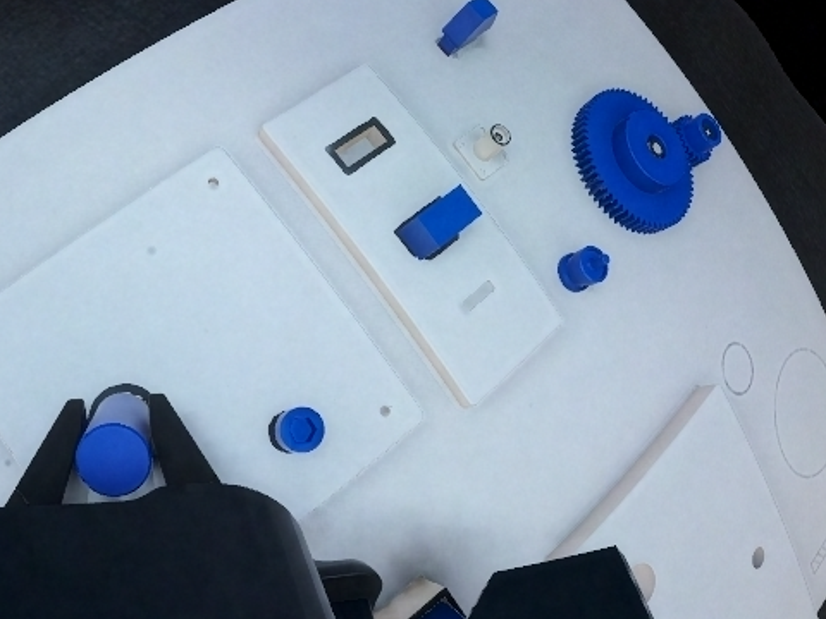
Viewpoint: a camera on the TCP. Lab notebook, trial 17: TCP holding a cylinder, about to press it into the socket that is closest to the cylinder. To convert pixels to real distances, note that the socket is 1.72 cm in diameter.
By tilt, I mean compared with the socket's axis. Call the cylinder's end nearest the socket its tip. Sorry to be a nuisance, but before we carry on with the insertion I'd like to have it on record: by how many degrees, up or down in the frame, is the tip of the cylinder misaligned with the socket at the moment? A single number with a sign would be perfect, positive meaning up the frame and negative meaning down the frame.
+12°

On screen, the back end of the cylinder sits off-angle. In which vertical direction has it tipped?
Down
